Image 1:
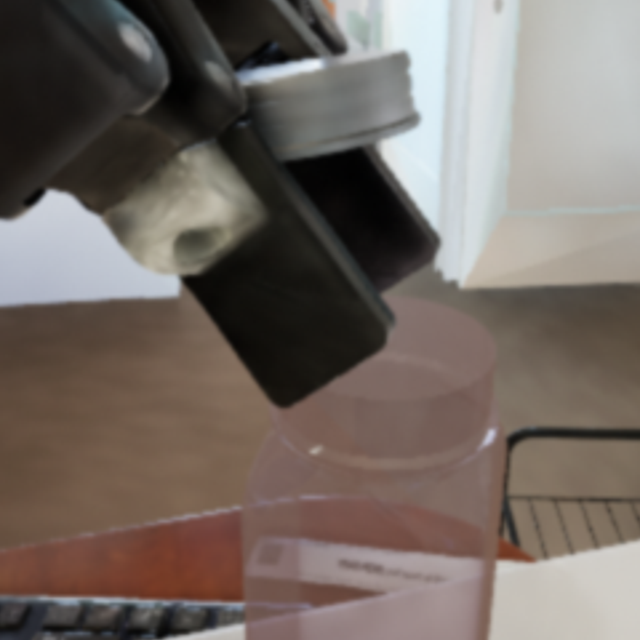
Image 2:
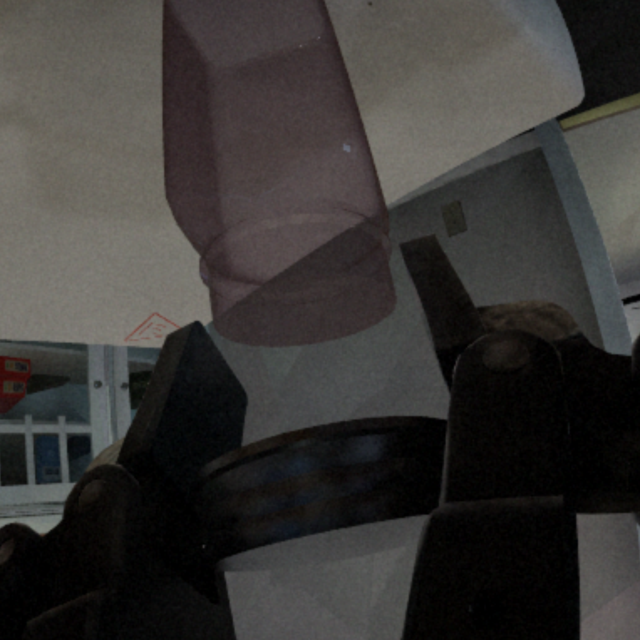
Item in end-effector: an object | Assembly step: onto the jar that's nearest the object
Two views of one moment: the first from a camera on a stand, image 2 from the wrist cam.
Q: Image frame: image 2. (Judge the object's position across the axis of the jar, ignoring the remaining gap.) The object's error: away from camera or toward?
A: Toward the camera.

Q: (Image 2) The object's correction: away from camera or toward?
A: Away from the camera.

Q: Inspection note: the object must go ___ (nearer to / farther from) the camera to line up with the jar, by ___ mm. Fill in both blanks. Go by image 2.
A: Farther from, 19 mm

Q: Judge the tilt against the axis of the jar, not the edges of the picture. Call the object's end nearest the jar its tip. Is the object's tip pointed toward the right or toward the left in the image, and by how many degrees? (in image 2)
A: Toward the left, 2.5°

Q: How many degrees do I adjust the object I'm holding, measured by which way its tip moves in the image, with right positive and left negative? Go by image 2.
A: 2.5°

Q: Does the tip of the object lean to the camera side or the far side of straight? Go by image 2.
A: It leans to the far side, by 10.4°.

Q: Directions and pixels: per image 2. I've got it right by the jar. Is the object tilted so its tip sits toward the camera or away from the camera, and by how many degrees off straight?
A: Tip away from the camera, 10.4°
